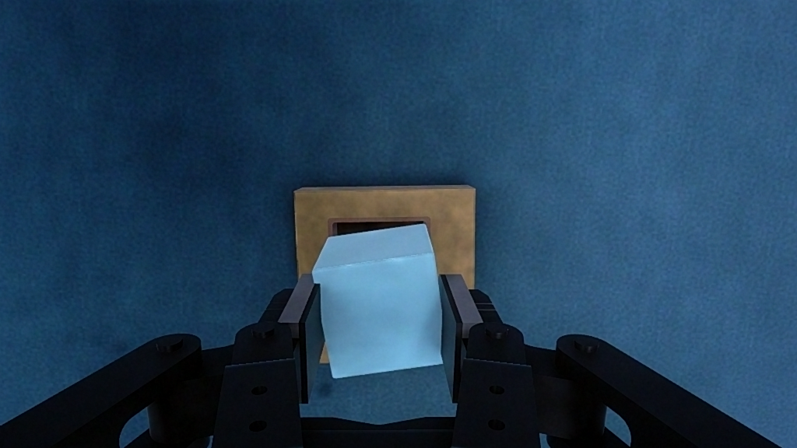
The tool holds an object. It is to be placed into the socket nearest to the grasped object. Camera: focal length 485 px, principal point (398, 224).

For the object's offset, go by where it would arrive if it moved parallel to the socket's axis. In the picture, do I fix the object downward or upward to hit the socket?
Fix it downward in the picture.
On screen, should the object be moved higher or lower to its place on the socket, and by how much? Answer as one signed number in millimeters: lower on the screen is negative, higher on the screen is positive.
-1.5 mm
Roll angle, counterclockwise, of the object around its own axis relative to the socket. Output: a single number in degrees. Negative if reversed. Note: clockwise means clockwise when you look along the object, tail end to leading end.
7
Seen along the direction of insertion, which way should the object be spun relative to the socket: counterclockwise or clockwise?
It should be spun clockwise.
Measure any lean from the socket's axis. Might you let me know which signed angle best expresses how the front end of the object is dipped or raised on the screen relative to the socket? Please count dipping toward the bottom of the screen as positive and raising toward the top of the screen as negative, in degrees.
-5°
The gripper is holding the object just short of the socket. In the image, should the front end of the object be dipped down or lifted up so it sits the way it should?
down
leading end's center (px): (383, 275)
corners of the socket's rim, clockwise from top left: (332, 222), (426, 221), (426, 310), (335, 311)
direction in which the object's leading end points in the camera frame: [-0.02, -0.24, 0.97]
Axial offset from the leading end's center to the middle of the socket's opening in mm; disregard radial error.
Can't tell exactly from nearly end-on: about 11 to 32 mm. A side view would settle it.
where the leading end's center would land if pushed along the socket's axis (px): (384, 263)
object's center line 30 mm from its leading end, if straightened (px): (382, 301)
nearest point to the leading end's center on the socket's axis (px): (378, 279)
